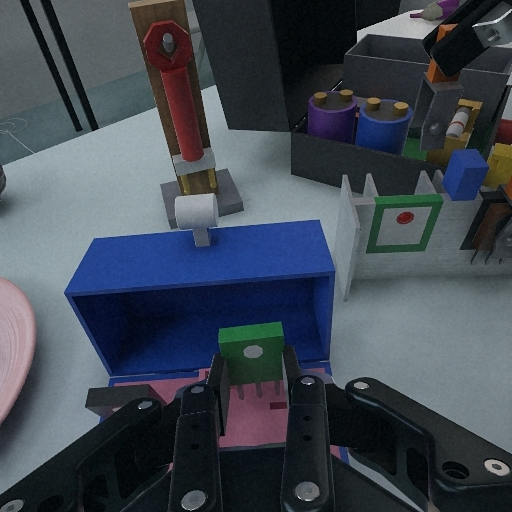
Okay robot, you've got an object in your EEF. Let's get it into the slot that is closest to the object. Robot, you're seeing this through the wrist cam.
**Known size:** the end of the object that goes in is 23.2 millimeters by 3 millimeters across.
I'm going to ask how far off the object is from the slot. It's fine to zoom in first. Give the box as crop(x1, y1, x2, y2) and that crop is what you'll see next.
crop(170, 280, 360, 470)
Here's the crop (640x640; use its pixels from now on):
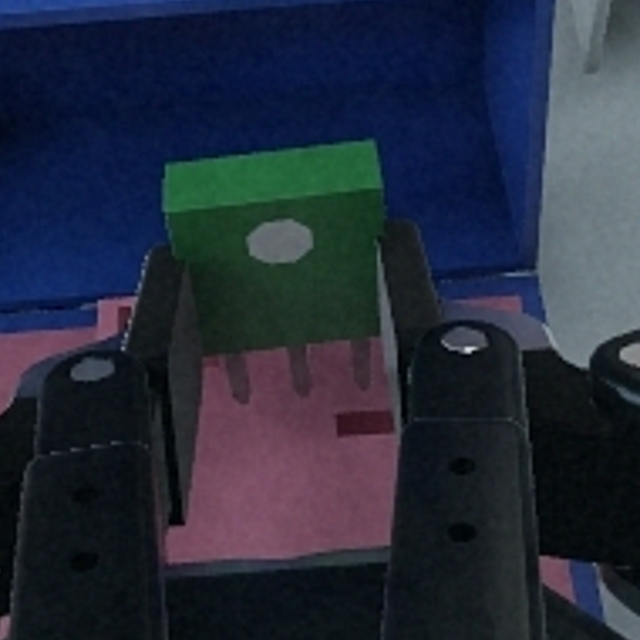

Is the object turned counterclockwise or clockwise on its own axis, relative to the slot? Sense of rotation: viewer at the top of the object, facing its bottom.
Counterclockwise

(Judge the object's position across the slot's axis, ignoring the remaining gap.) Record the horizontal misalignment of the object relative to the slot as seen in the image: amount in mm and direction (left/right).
17.1 mm left

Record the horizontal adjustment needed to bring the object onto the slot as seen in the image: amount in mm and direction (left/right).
17.1 mm right

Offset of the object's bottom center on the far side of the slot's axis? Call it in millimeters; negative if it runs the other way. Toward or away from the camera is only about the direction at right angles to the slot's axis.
+2.3

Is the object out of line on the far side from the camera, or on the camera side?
On the far side from the camera, 2.3 mm.

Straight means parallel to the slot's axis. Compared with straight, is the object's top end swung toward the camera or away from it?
The top end is swung away from the camera.

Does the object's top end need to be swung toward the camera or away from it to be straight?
The top end needs to be swung toward the camera.
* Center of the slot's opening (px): (409, 419)
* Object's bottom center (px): (304, 395)
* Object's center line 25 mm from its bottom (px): (290, 302)
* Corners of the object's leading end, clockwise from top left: (238, 397), (368, 382), (370, 392), (239, 408)
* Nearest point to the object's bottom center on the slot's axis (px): (409, 401)
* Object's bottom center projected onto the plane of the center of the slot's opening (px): (307, 414)
